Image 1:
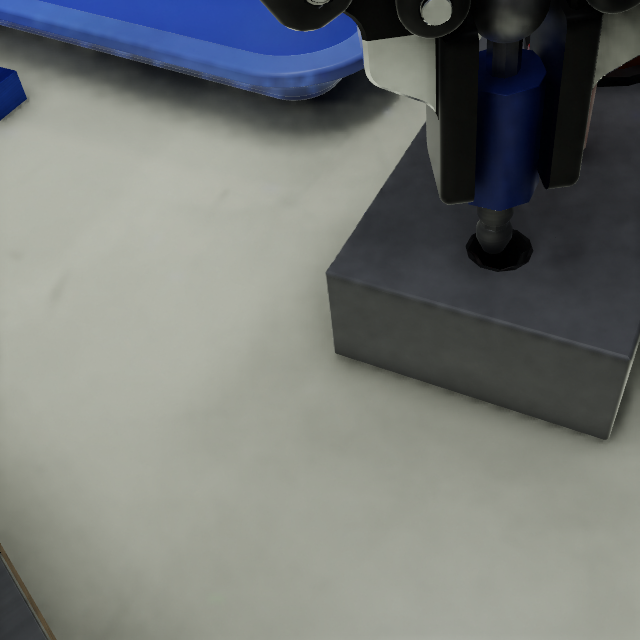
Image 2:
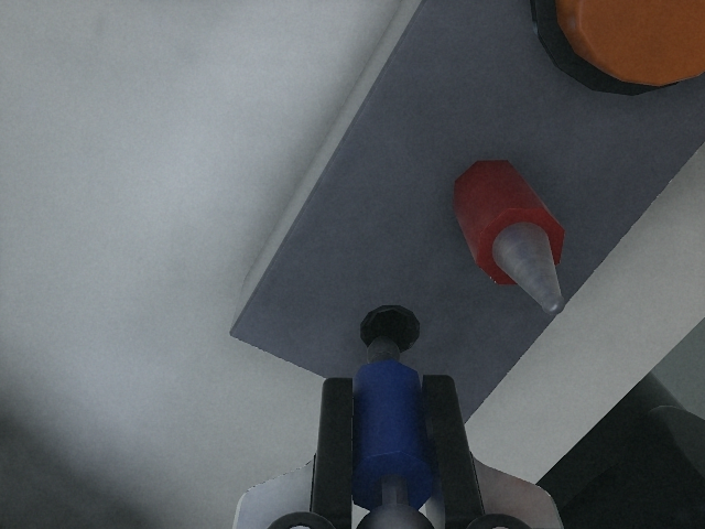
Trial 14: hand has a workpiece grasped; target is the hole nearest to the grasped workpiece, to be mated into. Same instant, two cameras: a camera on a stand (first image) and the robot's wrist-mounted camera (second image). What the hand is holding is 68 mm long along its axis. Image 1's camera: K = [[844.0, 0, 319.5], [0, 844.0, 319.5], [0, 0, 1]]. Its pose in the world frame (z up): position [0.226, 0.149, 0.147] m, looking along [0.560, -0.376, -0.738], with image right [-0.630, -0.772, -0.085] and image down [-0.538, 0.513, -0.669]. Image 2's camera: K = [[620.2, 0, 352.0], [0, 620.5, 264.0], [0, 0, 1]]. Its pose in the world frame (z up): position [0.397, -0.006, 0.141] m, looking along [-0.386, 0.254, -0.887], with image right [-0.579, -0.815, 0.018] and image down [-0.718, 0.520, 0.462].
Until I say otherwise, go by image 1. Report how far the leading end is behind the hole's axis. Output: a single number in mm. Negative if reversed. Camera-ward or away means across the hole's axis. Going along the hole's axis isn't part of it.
-3
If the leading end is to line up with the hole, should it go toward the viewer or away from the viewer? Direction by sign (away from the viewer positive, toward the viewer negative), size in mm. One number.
3
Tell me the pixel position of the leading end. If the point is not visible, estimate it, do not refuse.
[493, 247]
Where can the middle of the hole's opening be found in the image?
[499, 248]
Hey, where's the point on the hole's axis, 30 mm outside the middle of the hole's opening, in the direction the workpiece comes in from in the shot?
[509, 142]
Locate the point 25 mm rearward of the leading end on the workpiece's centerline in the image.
[498, 158]
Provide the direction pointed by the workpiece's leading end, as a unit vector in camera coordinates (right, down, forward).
[0.11, 0.67, 0.74]
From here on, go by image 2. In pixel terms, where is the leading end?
[382, 343]
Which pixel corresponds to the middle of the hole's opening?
[390, 330]
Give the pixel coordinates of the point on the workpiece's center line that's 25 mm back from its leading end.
[386, 410]
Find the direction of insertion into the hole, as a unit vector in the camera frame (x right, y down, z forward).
[-0.02, -0.46, 0.89]
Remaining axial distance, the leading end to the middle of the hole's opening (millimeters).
3 mm
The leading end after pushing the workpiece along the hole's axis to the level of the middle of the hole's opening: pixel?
[381, 337]
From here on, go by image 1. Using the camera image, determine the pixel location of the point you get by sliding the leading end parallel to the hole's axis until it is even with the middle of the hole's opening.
[492, 255]
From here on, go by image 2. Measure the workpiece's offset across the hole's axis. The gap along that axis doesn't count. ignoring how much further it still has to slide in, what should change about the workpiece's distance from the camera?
make it closer
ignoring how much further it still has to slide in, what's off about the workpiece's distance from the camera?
it's too far
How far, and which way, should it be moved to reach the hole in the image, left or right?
2 mm right
